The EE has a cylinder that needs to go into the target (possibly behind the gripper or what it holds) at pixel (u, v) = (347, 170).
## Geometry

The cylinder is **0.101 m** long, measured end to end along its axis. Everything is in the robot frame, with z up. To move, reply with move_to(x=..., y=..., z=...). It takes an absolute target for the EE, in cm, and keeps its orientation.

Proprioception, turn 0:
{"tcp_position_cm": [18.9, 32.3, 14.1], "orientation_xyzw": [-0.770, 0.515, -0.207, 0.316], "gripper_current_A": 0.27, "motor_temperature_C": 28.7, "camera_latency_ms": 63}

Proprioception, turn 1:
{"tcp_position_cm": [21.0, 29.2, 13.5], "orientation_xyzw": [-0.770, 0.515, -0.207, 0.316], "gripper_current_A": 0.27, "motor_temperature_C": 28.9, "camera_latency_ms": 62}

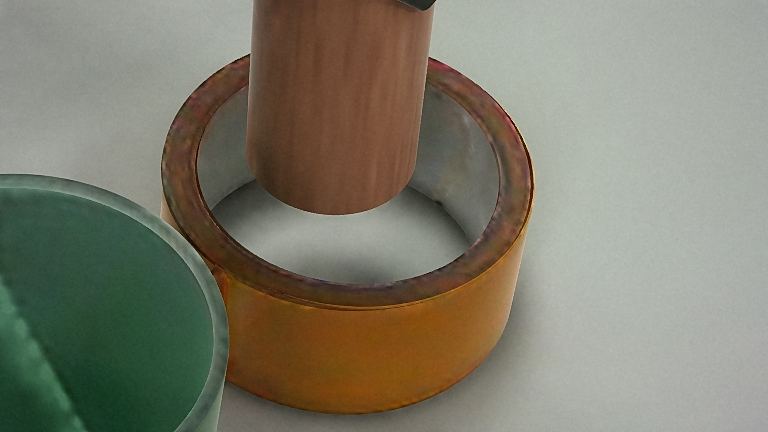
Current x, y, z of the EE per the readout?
[21.0, 29.2, 13.5]
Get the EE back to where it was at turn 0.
move_to(x=18.9, y=32.3, z=14.1)
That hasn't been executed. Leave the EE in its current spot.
move_to(x=21.0, y=29.2, z=13.5)
